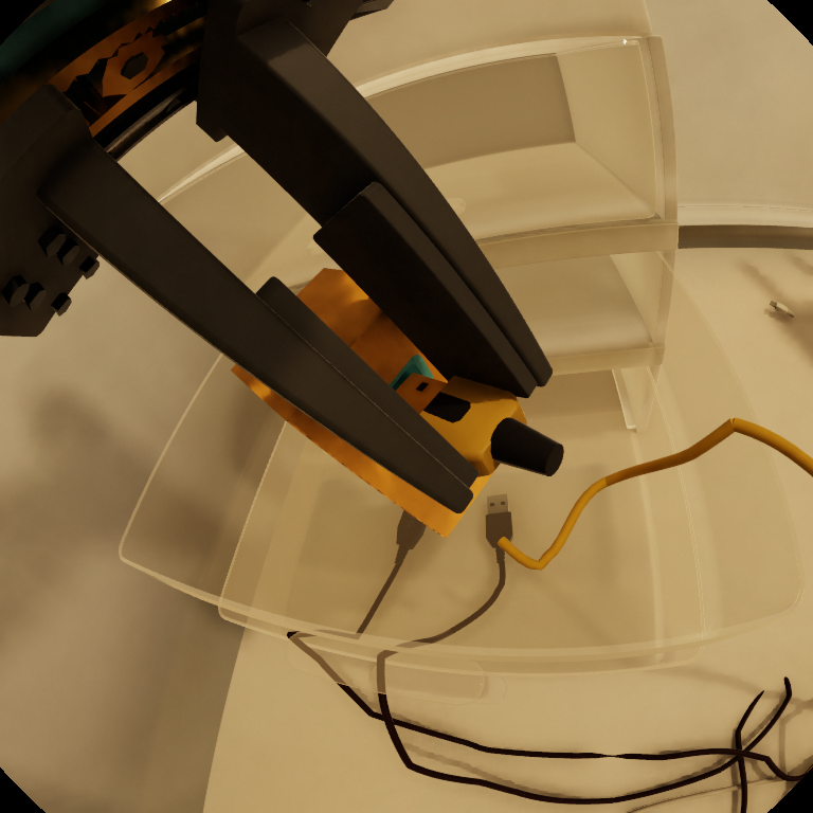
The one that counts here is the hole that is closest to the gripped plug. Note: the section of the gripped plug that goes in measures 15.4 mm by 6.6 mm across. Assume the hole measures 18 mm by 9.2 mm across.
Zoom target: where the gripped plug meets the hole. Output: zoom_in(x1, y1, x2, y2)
zoom_in(260, 240, 630, 610)
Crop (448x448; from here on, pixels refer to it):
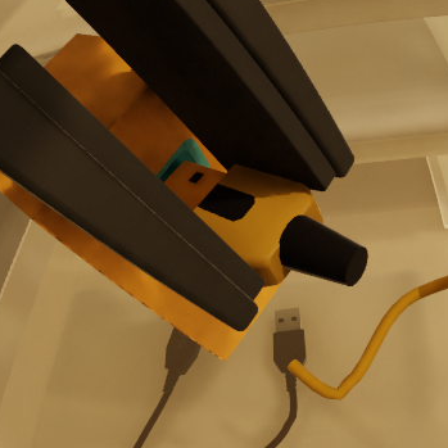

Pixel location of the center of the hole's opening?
[167, 196]

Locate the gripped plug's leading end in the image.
[169, 190]

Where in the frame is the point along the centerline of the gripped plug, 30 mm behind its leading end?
[301, 244]

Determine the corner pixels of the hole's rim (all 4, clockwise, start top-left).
[185, 146], [204, 174], [149, 244], [125, 221]

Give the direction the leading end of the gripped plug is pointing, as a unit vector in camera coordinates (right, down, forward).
[-0.60, -0.26, 0.75]

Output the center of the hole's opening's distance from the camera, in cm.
8.6 cm

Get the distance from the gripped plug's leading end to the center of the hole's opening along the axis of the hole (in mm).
3 mm

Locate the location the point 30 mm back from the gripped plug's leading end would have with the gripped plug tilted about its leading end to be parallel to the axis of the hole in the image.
[309, 262]

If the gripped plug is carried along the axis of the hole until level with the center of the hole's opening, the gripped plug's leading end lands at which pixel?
[159, 185]

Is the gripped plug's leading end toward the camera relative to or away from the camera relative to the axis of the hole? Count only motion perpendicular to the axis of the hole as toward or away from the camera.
toward

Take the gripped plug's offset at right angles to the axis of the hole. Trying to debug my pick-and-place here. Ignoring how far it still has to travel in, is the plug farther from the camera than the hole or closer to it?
Closer

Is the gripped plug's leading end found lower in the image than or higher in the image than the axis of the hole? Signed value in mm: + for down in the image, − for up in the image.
-1

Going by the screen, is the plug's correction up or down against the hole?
The correction is down on the screen.

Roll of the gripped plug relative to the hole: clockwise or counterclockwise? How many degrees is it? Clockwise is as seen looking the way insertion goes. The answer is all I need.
clockwise, 6°

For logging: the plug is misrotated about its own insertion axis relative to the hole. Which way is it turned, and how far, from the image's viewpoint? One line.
clockwise 6 degrees

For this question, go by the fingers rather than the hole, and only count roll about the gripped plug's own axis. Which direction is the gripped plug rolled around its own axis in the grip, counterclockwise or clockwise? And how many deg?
clockwise, 6°

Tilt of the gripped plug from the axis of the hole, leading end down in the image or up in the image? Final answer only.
down

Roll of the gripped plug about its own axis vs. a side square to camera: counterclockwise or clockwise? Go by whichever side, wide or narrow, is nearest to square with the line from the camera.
clockwise

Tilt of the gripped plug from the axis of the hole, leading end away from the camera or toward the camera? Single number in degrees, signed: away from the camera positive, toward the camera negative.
+9

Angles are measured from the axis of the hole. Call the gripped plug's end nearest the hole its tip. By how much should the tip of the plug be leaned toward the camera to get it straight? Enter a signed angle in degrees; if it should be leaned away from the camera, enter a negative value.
9°
